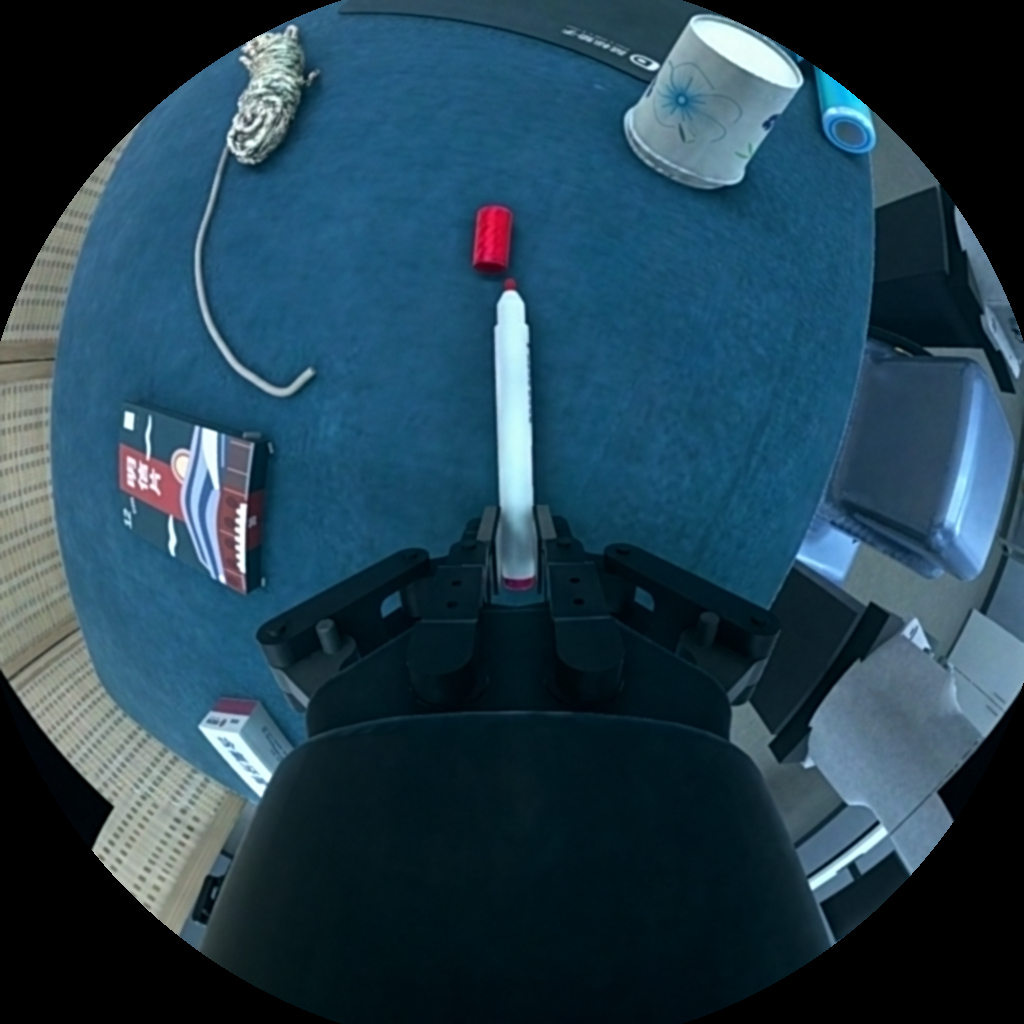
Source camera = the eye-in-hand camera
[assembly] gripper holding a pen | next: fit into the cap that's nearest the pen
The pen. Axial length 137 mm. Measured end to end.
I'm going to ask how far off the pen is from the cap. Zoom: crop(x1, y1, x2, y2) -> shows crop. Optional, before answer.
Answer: crop(450, 210, 560, 320)
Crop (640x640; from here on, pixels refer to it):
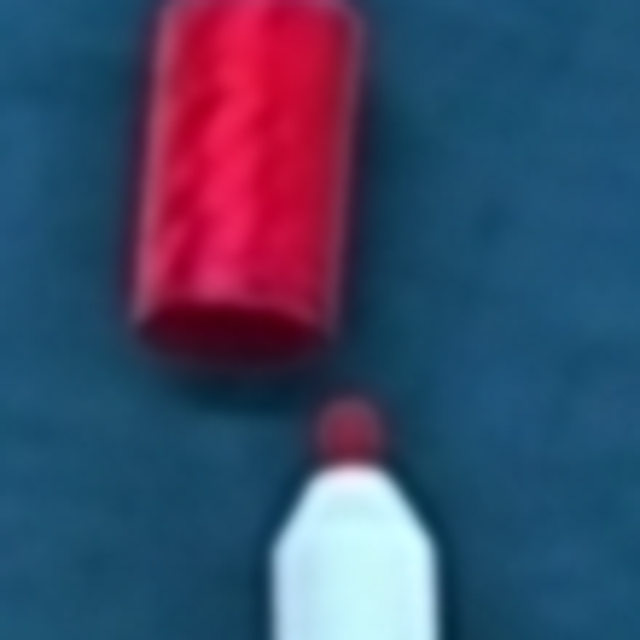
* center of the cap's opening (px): [233, 339]
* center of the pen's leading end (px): [348, 407]
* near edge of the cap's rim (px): [233, 309]
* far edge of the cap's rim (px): [233, 366]
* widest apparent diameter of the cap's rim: 171 px
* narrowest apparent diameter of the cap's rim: 56 px
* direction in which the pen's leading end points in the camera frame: [-0.03, -0.99, -0.13]
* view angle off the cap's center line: 69 degrees
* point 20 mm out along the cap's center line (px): [215, 566]

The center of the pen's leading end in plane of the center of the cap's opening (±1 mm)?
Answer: no
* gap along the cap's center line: 0.73 cm
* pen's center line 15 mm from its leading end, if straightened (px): [335, 585]
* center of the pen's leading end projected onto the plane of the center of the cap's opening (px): [354, 323]

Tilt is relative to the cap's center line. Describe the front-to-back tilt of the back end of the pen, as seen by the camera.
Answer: Leaning toward the camera

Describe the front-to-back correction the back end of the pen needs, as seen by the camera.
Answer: Leaning away from the camera

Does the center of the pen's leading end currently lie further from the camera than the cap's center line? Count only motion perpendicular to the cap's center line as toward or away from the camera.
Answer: no

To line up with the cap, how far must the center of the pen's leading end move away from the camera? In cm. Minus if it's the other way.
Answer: 0.54
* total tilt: 10 degrees
